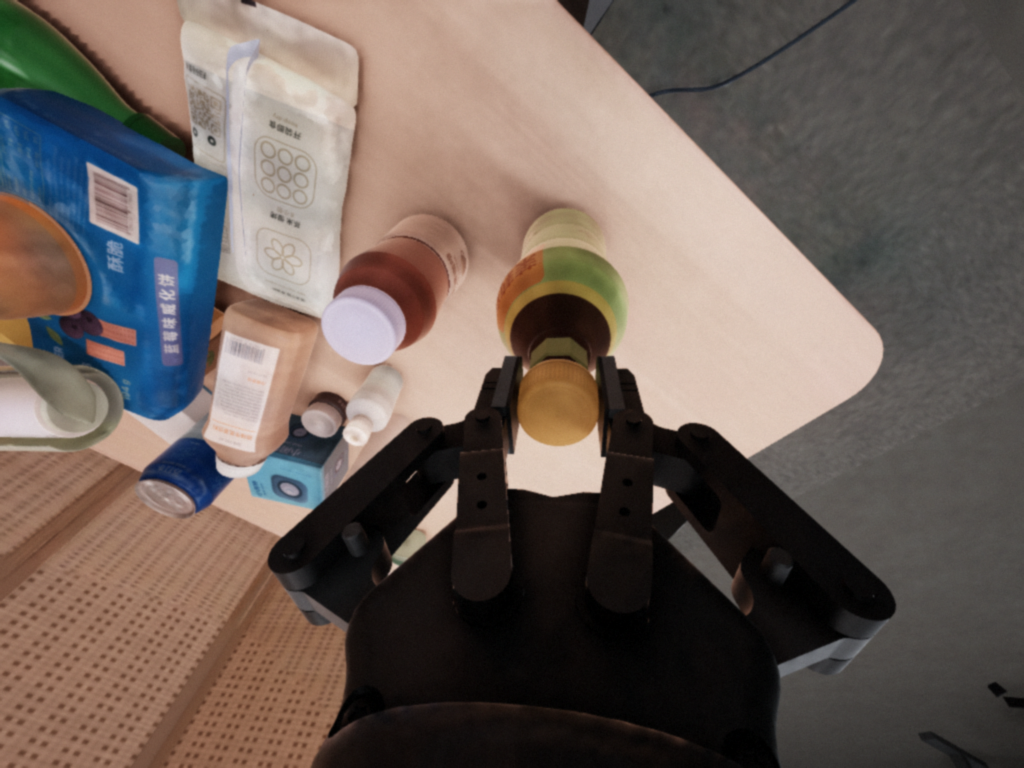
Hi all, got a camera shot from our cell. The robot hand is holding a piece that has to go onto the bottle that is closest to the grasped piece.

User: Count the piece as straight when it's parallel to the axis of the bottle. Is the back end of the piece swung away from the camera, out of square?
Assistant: No
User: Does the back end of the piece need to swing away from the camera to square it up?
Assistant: Yes
